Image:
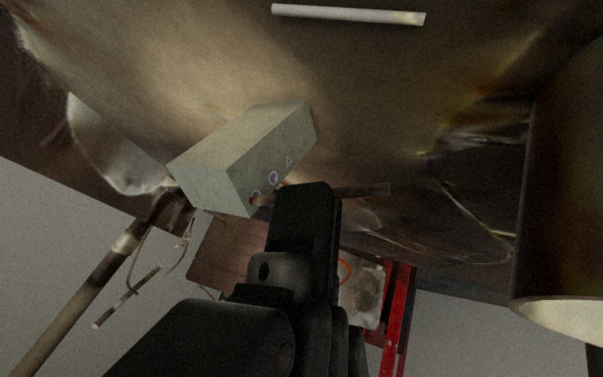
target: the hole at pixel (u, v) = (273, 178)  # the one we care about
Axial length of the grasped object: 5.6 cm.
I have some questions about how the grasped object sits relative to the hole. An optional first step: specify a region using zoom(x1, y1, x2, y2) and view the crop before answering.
zoom(170, 130, 310, 270)
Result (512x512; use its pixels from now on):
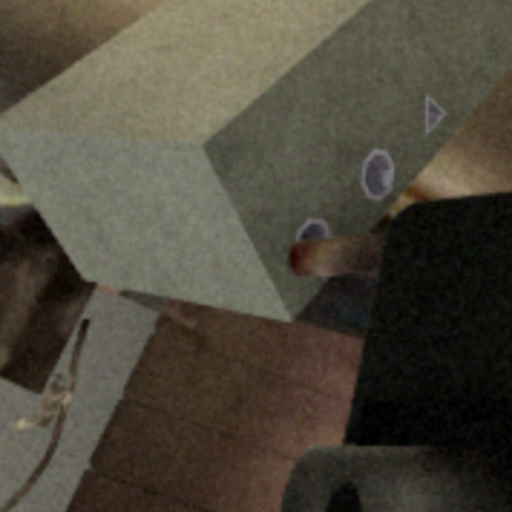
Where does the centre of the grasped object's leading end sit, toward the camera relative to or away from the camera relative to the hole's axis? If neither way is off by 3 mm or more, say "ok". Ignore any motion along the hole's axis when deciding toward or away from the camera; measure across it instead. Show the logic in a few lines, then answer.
Leading end at (300, 258), hole at (378, 174)
Gap along the axis ≈ 5.1 mm
Pushed straight in, it lands at (268, 253)
Its miss has a component of 99.0 px toward the camera
Scale that way ≈ 5.22 px/mm
Offset = 99.0 / 5.22 = 19.0 mm
Final answer: Toward
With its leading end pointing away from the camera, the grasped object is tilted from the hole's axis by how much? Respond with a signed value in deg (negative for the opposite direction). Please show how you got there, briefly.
If it were straight, the grasped object would be seen about 48° from end-on
It's seen about 52° from end-on
Its back end leans 52 - 48 = 4° away from the camera, so its leading end points toward the camera
Final answer: -4
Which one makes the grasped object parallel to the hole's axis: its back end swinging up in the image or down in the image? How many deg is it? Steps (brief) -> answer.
Leading end at (300, 258)
10 mm back along its center line: (372, 252)
If it were straight, that would be at (368, 269)
The difference has a component of 17.1 px up in the image
At about 9.08 px/mm, that's 17.1 / 9.08 = 1.9 mm
Its back end leans asin(1.9 / 10) = 11° that way, so its leading end points down in the image
Final answer: Down, 11°
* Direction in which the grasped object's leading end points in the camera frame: [-0.89, 0.09, 0.45]
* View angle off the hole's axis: 52°
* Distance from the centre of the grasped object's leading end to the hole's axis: 22.2 mm
